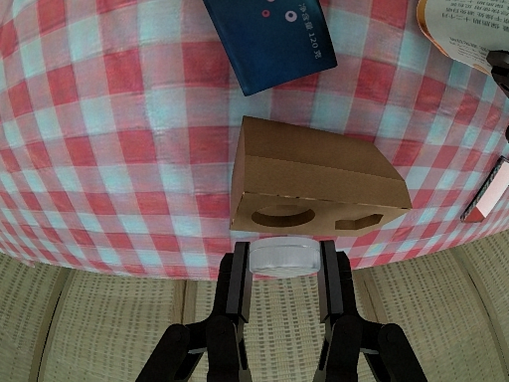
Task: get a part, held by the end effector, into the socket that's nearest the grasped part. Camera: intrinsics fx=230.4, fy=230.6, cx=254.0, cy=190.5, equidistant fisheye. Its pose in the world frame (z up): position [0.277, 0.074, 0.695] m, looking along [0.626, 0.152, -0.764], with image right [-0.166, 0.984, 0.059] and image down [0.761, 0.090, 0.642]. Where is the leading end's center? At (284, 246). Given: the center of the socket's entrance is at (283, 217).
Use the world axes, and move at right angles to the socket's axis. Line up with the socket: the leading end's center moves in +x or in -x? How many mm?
+x, 12.3 mm
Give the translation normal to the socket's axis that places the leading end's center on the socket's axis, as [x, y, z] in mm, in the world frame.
[12.3, 3.9, -5.3]
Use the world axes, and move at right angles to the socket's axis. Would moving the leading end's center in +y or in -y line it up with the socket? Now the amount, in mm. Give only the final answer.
+y, 3.9 mm
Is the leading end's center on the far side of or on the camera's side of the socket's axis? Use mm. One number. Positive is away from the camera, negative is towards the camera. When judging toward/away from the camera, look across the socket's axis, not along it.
-14.0
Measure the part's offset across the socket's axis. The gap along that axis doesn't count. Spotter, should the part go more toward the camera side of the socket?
No
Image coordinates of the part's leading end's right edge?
(319, 245)
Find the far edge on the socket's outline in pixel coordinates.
(283, 227)
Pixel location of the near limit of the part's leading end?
(284, 236)
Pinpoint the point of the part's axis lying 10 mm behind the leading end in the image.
(284, 265)
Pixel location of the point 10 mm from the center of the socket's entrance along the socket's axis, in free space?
(283, 233)
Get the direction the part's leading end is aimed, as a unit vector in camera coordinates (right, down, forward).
[0.04, -0.88, 0.48]
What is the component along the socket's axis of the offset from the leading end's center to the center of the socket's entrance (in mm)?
20.9 mm
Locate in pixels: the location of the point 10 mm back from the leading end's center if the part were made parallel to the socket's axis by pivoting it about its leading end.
(285, 265)
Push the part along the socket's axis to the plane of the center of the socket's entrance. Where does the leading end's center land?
(283, 208)
